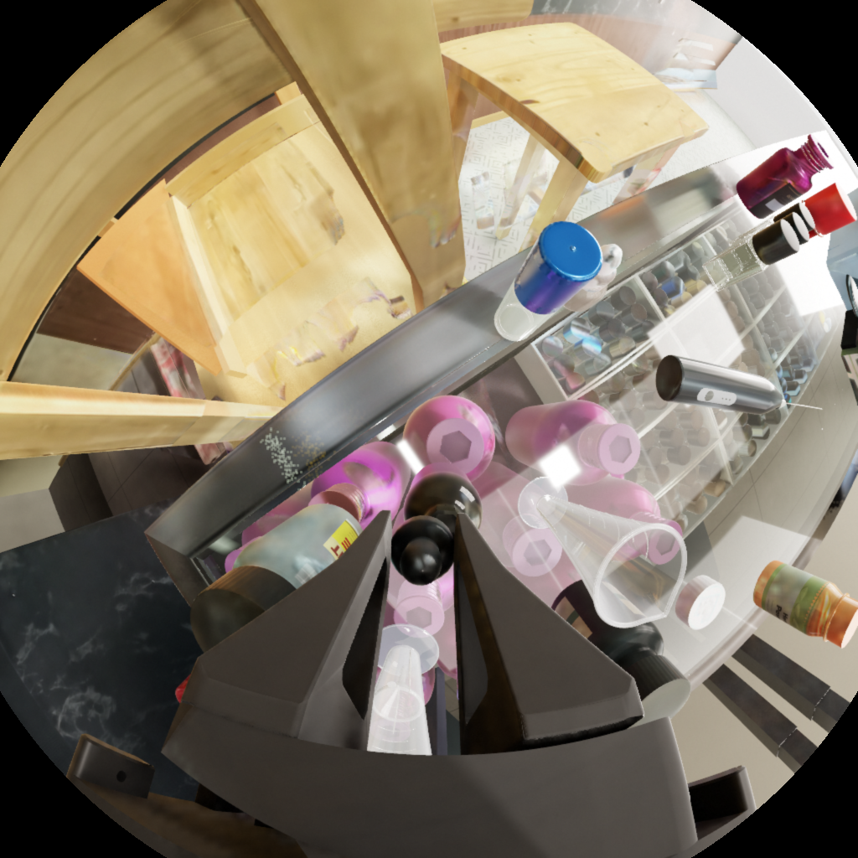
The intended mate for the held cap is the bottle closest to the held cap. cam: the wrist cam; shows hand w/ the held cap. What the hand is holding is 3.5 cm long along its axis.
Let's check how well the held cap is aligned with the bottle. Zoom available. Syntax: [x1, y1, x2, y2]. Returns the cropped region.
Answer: [330, 470, 510, 650]
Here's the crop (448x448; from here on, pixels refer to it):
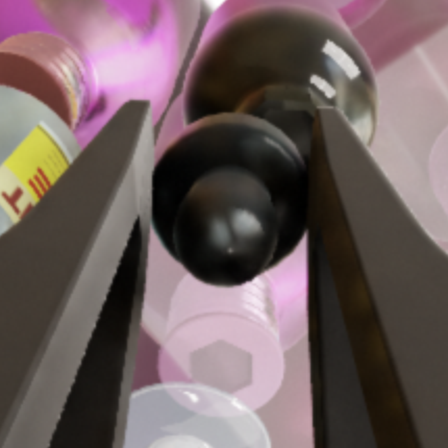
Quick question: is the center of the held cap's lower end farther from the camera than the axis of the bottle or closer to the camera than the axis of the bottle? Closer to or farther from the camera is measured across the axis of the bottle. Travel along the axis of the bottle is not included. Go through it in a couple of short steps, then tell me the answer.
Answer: Leading end at [231, 185], bottle at [285, 152]
Gap along the axis ≈ 4.0 mm
Pushed straight on, it lands at [232, 176]
Its miss has a component of 24.1 px farther from the camera
Scale that way ≈ 6.26 px/mm
Offset = 24.1 / 6.26 = 3.8 mm
Final answer: Farther
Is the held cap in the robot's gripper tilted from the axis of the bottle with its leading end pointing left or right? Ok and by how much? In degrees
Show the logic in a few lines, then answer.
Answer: Leading end at [231, 185]
30 mm back along its center line: [225, 238]
If it were straight, that would be at [223, 275]
The difference has a component of 1.8 px right
At about 8.97 px/mm, that's 1.8 / 8.97 = 0.2 mm
Its tail end leans asin(0.2 / 30) = 0° that way
Final answer: 0°
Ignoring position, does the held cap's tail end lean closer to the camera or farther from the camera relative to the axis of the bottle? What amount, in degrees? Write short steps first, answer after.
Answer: Leading end at [231, 185]
30 mm back along its center line: [225, 238]
If it were straight, that would be at [223, 275]
The difference has a component of 35.7 px closer to the camera
At about 7.9 px/mm, that's 35.7 / 7.9 = 4.5 mm
Its tail end leans asin(4.5 / 30) = 9° that way, so its leading end points farther from the camera
Final answer: 9° closer
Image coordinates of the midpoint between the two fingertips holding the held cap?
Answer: [232, 139]
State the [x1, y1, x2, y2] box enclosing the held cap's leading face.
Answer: [156, 111, 307, 257]
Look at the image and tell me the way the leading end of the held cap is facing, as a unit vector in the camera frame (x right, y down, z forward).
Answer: [0.01, 0.13, 0.99]
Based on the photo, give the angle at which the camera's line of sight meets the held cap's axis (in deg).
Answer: 12
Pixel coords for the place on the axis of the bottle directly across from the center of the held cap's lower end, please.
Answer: [286, 160]
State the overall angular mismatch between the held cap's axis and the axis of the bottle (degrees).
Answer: 9
